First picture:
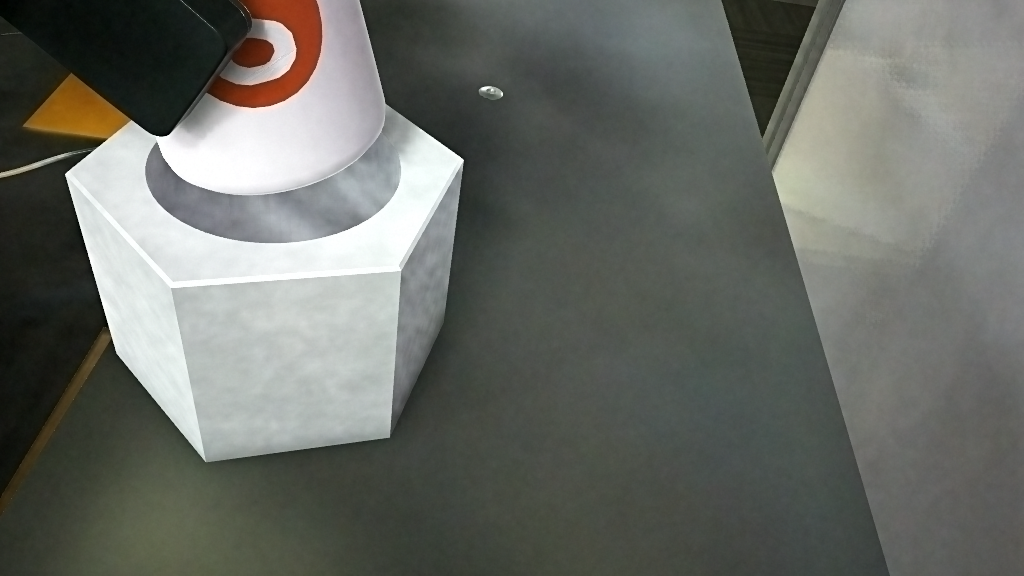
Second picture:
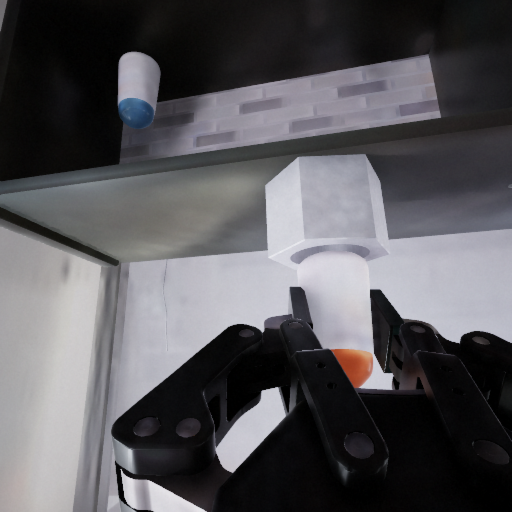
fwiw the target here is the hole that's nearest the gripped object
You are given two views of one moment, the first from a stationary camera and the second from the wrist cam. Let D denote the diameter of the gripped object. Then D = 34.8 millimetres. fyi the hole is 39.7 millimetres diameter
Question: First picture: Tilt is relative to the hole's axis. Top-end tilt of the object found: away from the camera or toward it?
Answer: The top end is tilted 2.9° away from the camera.
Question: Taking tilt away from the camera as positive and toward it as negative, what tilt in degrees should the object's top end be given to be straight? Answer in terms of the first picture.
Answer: -2.9°
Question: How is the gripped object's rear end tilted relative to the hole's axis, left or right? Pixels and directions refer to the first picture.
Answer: left
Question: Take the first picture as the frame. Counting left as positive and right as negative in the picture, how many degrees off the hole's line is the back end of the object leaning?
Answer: 11.4°
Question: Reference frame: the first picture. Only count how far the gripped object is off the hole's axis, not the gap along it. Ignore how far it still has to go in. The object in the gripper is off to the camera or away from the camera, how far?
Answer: Away from the camera, 0.6 mm.
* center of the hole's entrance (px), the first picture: (278, 163)
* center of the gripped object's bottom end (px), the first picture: (280, 138)
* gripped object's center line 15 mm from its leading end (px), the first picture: (254, 51)
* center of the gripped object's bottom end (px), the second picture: (331, 264)
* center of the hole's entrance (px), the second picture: (329, 256)
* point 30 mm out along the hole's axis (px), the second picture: (334, 315)
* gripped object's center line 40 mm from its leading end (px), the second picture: (338, 343)
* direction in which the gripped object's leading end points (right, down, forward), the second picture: [0.03, -0.89, 0.46]
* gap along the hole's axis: 4.4 mm
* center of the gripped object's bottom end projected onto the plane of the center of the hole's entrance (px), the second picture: (330, 256)
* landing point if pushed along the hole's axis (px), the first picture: (281, 161)
